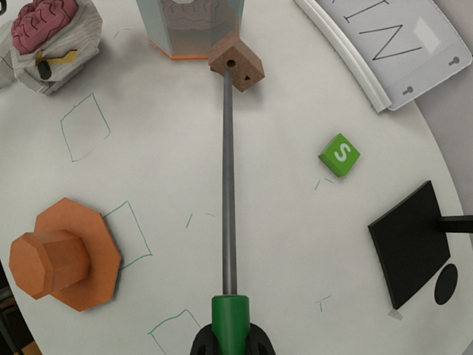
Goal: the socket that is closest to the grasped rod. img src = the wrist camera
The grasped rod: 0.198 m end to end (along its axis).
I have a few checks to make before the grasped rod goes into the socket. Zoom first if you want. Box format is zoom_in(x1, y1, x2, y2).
zoom_in(170, 20, 270, 120)
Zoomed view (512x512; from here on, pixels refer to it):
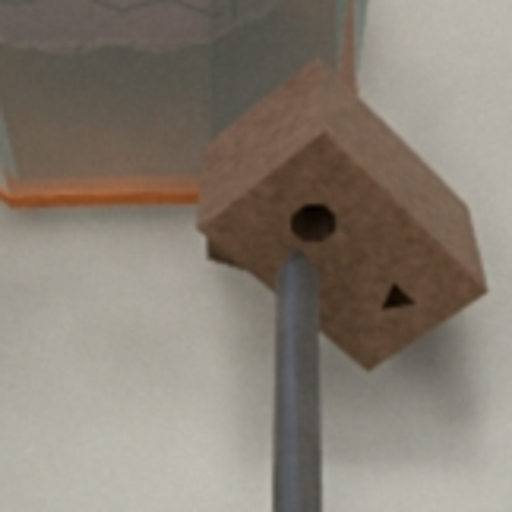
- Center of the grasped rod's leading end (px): (296, 254)
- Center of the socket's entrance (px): (313, 223)
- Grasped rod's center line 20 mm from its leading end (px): (296, 330)
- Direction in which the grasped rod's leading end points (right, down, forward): [-0.03, -0.85, 0.52]
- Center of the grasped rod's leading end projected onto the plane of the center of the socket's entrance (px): (296, 232)
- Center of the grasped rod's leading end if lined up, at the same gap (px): (315, 245)
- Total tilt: 1 degree
